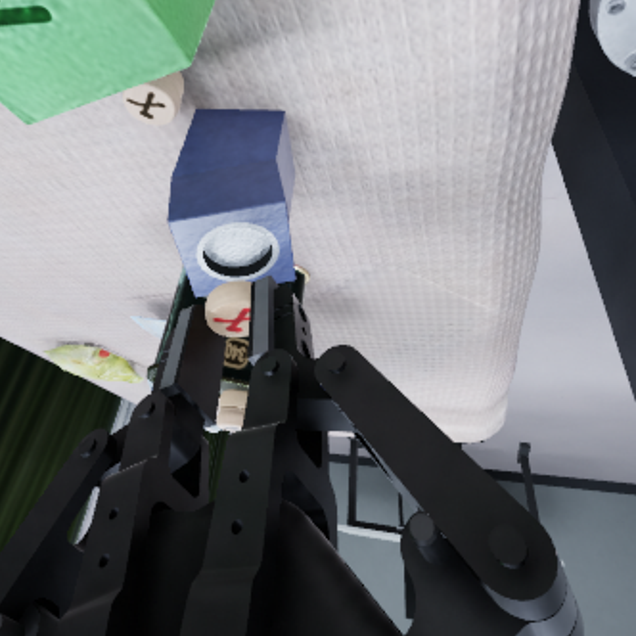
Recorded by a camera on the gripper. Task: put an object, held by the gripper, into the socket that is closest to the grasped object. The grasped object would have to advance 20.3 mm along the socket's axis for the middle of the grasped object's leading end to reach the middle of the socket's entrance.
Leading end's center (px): (237, 298)
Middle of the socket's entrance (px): (238, 253)
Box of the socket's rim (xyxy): [202, 227, 272, 277]
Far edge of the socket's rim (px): (239, 277)
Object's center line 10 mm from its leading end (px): (239, 320)
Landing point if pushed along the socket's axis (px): (234, 259)
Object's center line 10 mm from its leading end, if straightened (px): (239, 320)
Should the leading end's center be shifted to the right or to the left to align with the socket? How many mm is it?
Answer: 1.6 mm right
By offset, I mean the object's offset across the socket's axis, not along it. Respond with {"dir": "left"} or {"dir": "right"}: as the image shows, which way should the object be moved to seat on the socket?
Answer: {"dir": "right"}
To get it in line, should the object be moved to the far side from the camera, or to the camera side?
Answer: To the camera side, 3.4 mm.
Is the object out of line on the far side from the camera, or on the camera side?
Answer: On the far side from the camera, 3.4 mm.
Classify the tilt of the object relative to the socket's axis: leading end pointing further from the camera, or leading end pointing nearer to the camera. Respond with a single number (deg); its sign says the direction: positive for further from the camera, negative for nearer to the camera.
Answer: -3
